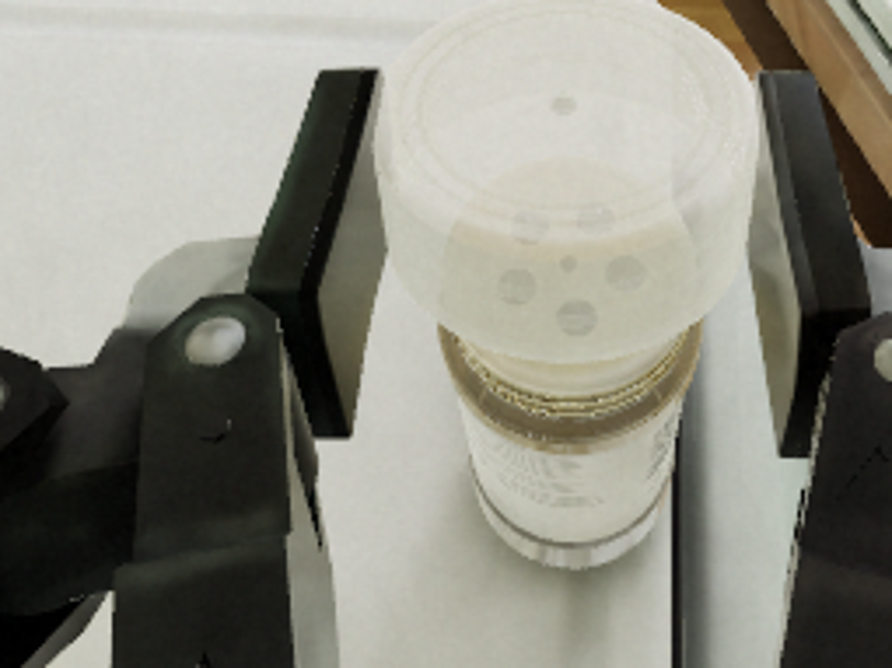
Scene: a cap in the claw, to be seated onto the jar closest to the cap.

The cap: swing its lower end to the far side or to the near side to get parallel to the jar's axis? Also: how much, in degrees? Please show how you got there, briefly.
Lower end at (565, 212)
10 mm back along its center line: (564, 153)
If it were straight, that would be at (564, 170)
The difference has a component of 17.9 px to the far side
At about 7.44 px/mm, that's 17.9 / 7.44 = 2.4 mm
Its back end leans asin(2.4 / 10) = 14° that way, so its lower end points to the near side
So: 14 degrees to the far side

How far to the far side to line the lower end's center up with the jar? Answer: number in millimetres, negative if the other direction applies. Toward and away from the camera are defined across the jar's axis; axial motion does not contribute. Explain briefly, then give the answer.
Lower end at (565, 212), jar at (568, 263)
Gap along the axis ≈ 38.3 mm
Pushed straight on, it lands at (567, 337)
Its miss has a component of 74.0 px to the near side
Scale that way ≈ 6.14 px/mm
Offset = 74.0 / 6.14 = 12.1 mm
So: 12.1

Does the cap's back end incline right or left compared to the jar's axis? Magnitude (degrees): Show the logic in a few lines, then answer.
Lower end at (565, 212)
10 mm back along its center line: (564, 153)
If it were straight, that would be at (564, 170)
The difference has a component of 0.1 px right
At about 8.65 px/mm, that's 0.1 / 8.65 = 0.0 mm
Its back end leans asin(0.0 / 10) = 0° that way
So: 0 degrees
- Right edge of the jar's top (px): (698, 262)
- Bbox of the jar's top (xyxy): [442, 154, 697, 386]
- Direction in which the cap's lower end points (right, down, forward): [0.04, 0.76, 0.64]
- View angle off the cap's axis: 42 degrees
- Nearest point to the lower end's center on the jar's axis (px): (567, 128)
